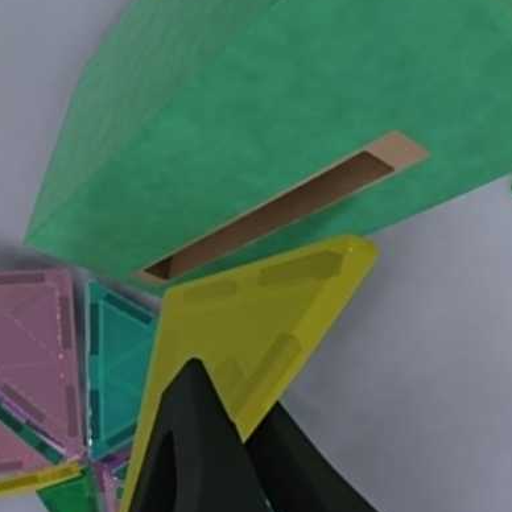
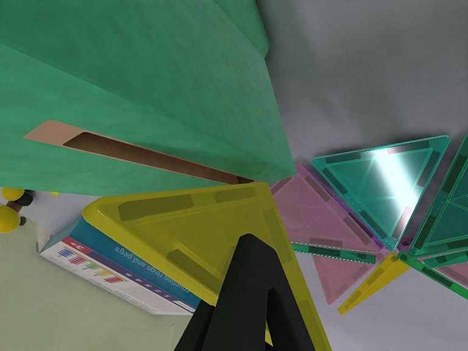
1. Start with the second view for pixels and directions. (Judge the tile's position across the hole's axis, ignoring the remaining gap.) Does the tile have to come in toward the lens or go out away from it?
out
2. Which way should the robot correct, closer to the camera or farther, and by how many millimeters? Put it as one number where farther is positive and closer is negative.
+1 mm
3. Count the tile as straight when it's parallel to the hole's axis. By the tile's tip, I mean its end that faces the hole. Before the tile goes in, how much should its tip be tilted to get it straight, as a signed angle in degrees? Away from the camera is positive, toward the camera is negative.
+4.3°
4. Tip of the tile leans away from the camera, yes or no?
No
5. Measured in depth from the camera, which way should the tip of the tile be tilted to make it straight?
Away from the camera
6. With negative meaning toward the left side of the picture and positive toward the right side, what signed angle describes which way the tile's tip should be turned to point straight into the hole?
+7.9°
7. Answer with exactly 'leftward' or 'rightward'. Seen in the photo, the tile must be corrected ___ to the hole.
leftward
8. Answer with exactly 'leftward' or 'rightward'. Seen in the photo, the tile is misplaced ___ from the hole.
rightward
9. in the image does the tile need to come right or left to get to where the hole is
left
